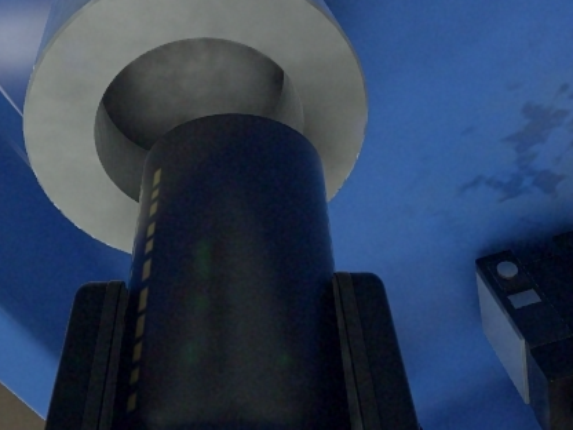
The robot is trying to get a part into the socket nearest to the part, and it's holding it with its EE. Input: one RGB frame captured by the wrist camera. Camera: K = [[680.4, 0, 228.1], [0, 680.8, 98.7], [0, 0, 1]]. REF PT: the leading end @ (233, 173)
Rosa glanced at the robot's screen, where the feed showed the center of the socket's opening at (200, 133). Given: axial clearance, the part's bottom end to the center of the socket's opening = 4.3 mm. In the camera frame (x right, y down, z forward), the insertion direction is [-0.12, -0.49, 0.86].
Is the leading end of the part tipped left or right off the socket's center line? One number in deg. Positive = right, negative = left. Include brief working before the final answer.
Leading end at (233, 173)
30 mm back along its center line: (232, 338)
If it were straight, that would be at (261, 305)
The difference has a component of 34.4 px left
At about 7.4 px/mm, that's 34.4 / 7.4 = 4.6 mm
Its tail end leans asin(4.6 / 30) = 9° that way, so its leading end points right
=> 9
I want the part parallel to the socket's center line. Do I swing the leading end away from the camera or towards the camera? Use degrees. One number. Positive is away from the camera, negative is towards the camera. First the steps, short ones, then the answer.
If it were straight, the part would be seen about 36° from end-on
It's seen about 49° from end-on
Its tail end leans 49 - 36 = 13° away from the camera, so its leading end points towards the camera
=> 13
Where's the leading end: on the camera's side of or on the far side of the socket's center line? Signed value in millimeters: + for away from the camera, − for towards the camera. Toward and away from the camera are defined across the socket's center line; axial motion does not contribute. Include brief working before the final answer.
Leading end at (233, 173), socket at (200, 133)
Gap along the axis ≈ 4.3 mm
Pushed straight in, it lands at (230, 159)
Its miss has a component of 30.2 px away from the camera
Scale that way ≈ 4.8 px/mm
Offset = 30.2 / 4.8 = 6.3 mm
=> 6.3
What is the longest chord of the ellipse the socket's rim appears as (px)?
210
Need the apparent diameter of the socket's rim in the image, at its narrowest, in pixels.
177
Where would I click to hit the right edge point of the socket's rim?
(303, 114)
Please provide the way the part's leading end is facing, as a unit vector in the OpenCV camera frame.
[0.01, -0.68, 0.73]
